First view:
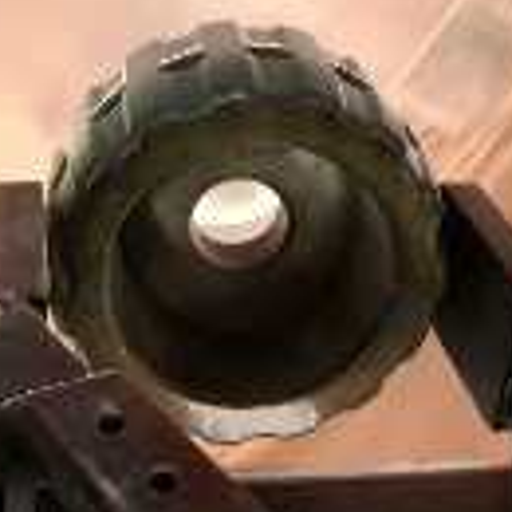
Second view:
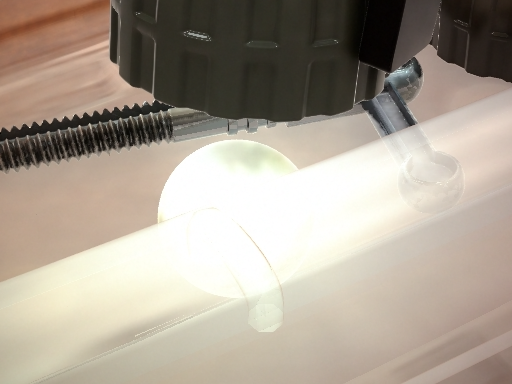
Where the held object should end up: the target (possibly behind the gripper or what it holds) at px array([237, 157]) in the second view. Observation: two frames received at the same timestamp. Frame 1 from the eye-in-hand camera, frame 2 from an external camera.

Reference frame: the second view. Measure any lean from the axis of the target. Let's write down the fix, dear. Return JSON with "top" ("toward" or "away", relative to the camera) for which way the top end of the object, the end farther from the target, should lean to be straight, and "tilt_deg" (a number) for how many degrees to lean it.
{"top": "toward", "tilt_deg": 10.1}

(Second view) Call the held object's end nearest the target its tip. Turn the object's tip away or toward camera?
away

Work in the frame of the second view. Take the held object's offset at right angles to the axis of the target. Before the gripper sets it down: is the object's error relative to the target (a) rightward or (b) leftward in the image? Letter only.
a

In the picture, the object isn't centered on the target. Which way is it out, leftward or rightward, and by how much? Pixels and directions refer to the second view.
Rightward, 2.7 mm

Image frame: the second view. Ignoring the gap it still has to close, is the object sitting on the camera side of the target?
No

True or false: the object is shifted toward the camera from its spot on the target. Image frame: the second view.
False

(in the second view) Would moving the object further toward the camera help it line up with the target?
Yes

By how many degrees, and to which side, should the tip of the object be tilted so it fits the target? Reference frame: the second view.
4.0° to the right

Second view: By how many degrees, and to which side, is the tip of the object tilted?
4.0° to the left

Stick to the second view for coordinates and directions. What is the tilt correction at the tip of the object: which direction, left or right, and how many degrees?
Right, 4.0°
